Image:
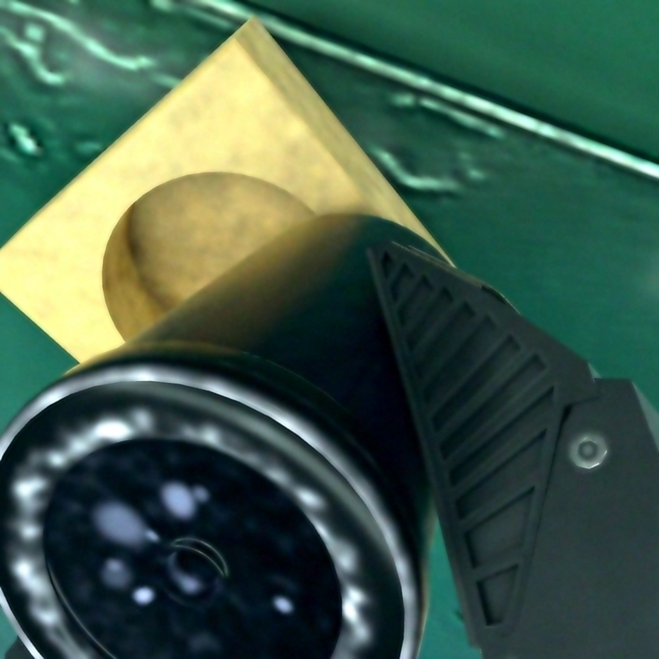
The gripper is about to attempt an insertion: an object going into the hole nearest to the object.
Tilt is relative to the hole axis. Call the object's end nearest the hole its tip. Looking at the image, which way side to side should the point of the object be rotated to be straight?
Left
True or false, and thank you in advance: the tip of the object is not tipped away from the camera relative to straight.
False
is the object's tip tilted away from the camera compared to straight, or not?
yes
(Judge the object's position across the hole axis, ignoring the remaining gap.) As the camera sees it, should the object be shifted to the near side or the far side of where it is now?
the near side
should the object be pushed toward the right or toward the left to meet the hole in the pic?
toward the left
